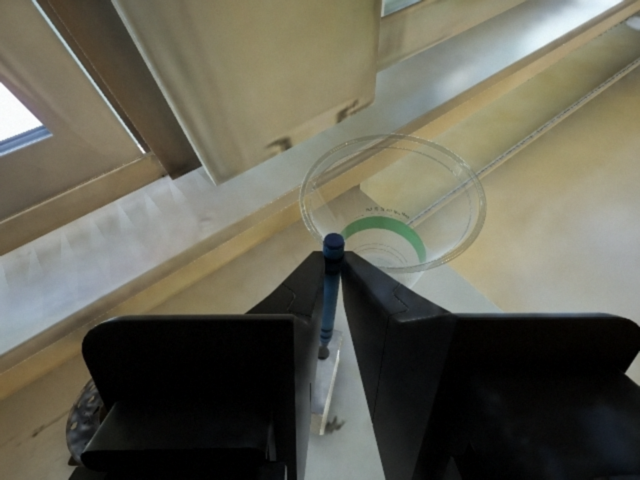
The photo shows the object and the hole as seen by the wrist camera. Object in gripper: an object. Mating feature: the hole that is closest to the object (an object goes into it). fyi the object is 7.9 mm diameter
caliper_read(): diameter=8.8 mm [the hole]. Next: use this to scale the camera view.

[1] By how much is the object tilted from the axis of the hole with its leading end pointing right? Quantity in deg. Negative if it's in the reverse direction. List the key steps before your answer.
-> Leading end at [324, 345]
50 mm back along its center line: [329, 295]
If it were straight, that would be at [331, 288]
The difference has a component of 1.8 px left
At about 2.2 px/mm, that's 1.8 / 2.2 = 0.8 mm
Its tail end leans asin(0.8 / 50) = 1° that way, so its leading end points right
Final answer: 1

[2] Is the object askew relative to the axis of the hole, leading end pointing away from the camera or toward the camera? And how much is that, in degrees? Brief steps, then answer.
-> If it were straight, the object would be seen about 30° from end-on
It's seen about 25° from end-on
Its tail end leans 30 - 25 = 5° toward the camera, so its leading end points away from the camera
Final answer: Away, 5°

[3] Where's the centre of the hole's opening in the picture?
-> [322, 352]

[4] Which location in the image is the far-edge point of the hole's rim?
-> [323, 345]

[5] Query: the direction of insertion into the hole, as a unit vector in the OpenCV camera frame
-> [-0.06, 0.76, 0.65]

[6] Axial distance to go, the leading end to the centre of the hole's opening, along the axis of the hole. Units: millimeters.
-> 7.2 mm

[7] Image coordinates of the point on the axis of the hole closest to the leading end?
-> [323, 346]

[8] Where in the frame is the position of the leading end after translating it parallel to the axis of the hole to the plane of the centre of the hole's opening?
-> [323, 351]
